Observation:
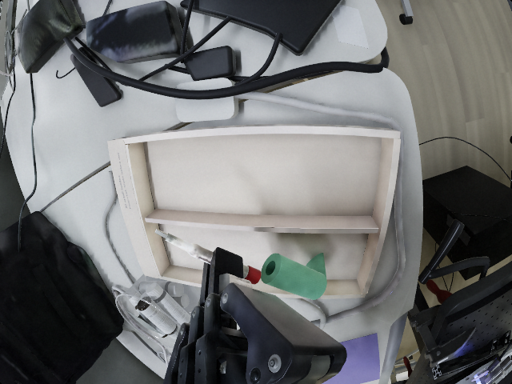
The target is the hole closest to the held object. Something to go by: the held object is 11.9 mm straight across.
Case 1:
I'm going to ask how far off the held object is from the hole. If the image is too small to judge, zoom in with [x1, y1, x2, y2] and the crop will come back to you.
[200, 240, 300, 340]
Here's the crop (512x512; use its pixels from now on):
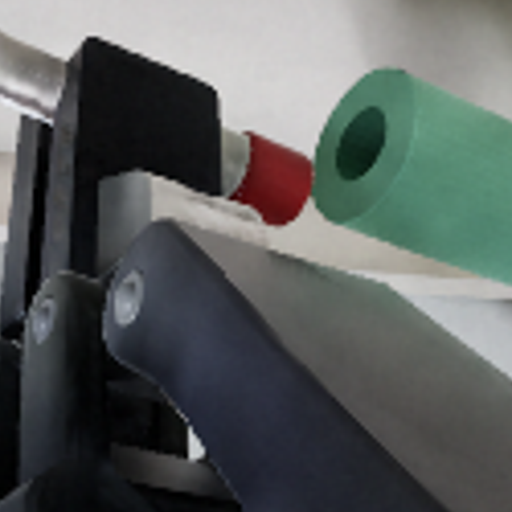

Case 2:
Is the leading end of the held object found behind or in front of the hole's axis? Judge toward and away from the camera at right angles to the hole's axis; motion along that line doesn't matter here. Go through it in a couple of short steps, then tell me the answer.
Leading end at (297, 193), hole at (360, 143)
Gap along the axis ≈ 13.7 mm
Pushed straight in, it lands at (370, 221)
Its miss has a component of 39.5 px toward the viewer
Scale that way ≈ 3.42 px/mm
Offset = 39.5 / 3.42 = 11.5 mm
=> In front

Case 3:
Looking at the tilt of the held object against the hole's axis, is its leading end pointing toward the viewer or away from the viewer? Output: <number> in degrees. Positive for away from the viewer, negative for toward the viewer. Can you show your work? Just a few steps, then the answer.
Leading end at (297, 193)
30 mm back along its center line: (118, 119)
If it were straight, that would be at (119, 118)
The difference has a component of 0.9 px away from the viewer
At about 2.53 px/mm, that's 0.9 / 2.53 = 0.4 mm
Its back end leans asin(0.4 / 30) = 1° that way, so its leading end points toward the viewer
=> -1
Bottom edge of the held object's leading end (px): (281, 229)
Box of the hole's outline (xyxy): [336, 106, 386, 181]
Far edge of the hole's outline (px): (341, 136)
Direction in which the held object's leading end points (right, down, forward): [0.82, 0.48, 0.32]
